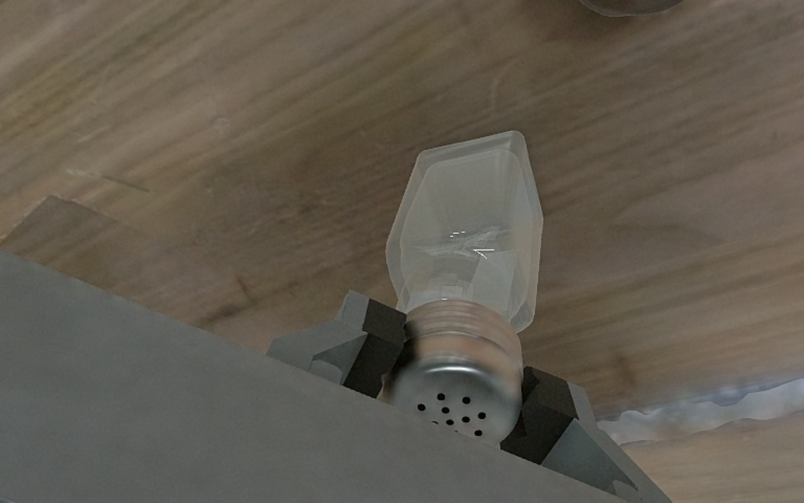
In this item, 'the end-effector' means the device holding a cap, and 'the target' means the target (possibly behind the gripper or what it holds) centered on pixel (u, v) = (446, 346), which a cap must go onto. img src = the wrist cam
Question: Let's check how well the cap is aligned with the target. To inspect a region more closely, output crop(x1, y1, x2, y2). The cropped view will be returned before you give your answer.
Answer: crop(320, 200, 600, 480)
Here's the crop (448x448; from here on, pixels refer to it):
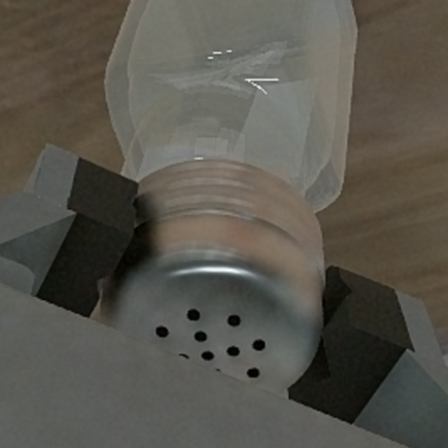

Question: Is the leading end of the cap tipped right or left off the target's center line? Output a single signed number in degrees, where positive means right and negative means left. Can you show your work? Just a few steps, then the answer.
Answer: Leading end at (214, 245)
20 mm back along its center line: (208, 342)
If it were straight, that would be at (195, 340)
The difference has a component of 13.0 px right
At about 7.37 px/mm, that's 13.0 / 7.37 = 1.8 mm
Its back end leans asin(1.8 / 20) = 5° that way, so its leading end points left
Answer: -5

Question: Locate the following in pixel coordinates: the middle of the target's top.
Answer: (202, 234)

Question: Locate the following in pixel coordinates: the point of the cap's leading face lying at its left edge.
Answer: (109, 228)

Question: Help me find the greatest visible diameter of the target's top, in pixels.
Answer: 194

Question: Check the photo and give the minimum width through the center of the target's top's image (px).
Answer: 147

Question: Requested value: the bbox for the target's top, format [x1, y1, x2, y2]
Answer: [107, 154, 299, 306]

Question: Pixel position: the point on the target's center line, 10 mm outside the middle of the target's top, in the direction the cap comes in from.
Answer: (193, 277)

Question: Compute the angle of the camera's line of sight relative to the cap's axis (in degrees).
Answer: 41

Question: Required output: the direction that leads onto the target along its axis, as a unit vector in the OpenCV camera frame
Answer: [0.20, -0.51, 0.84]

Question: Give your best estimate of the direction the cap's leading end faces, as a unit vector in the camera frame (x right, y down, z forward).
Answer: [0.11, -0.52, 0.85]

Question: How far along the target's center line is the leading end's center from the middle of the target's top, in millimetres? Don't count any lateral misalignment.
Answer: 2.0 mm

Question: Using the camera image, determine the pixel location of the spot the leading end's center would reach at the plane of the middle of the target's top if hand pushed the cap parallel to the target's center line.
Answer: (216, 236)
